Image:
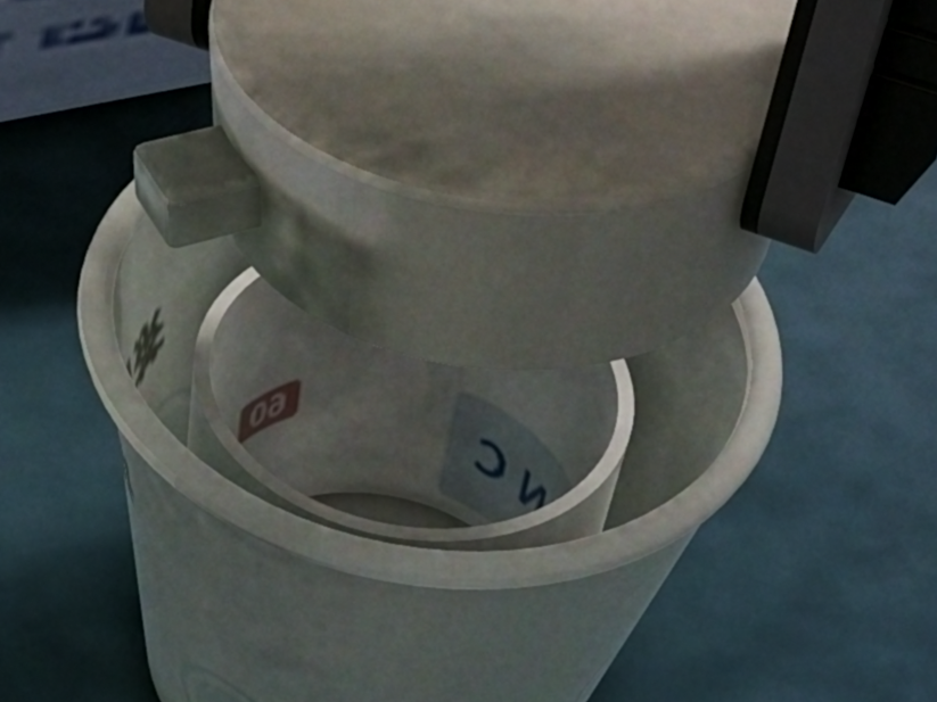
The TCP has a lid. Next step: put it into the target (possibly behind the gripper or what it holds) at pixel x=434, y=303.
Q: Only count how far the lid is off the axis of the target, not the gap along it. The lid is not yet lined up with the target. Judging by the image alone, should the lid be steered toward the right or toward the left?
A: Toward the left

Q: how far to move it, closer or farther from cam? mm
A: farther, 4 mm

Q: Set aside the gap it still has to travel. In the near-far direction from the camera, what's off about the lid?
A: It's too near the camera.

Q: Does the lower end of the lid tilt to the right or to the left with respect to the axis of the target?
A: right

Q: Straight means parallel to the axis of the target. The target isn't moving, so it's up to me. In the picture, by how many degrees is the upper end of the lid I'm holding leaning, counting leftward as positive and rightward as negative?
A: 4°

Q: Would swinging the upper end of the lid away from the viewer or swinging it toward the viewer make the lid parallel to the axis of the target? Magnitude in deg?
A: toward, 1 degree

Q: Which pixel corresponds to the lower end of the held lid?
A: [493, 187]

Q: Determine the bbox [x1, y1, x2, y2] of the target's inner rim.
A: [114, 105, 755, 547]

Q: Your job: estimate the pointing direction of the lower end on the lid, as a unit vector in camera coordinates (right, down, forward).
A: [-0.03, 0.70, 0.71]

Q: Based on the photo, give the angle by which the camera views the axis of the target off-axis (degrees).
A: 49 degrees

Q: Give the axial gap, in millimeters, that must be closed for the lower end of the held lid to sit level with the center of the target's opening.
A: 20 mm

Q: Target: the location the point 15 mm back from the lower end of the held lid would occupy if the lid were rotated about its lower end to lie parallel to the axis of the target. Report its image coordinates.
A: [519, 58]

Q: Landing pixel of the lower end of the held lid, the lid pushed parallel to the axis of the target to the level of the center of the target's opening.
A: [463, 337]
